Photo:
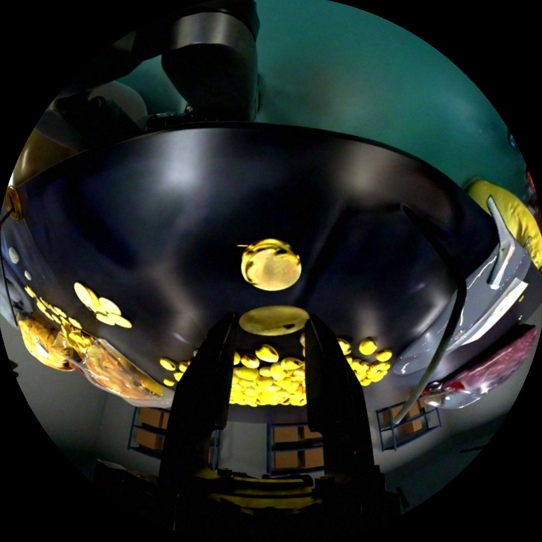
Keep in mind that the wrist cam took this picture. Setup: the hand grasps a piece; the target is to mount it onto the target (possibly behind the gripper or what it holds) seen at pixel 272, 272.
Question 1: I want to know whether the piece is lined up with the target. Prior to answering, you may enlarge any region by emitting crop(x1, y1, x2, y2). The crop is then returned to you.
crop(200, 200, 360, 360)
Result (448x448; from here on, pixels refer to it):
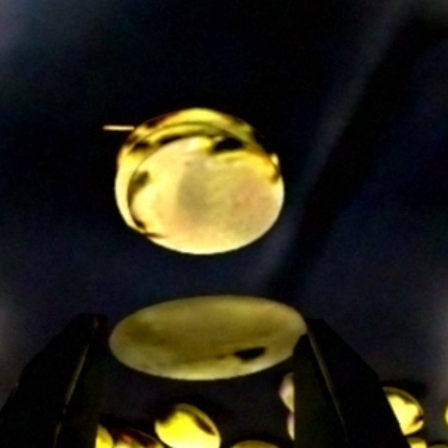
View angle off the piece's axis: 67.4 degrees
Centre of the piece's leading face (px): [207, 333]
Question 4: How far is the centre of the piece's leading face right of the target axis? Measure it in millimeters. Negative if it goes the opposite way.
0
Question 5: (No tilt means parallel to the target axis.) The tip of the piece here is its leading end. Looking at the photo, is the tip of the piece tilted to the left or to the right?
To the left.
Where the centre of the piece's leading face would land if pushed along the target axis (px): [205, 201]
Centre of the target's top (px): [204, 203]
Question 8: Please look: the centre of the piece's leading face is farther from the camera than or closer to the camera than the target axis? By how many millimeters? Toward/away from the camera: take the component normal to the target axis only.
0 mm
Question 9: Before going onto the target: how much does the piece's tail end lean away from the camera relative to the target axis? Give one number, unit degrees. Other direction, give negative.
11.8
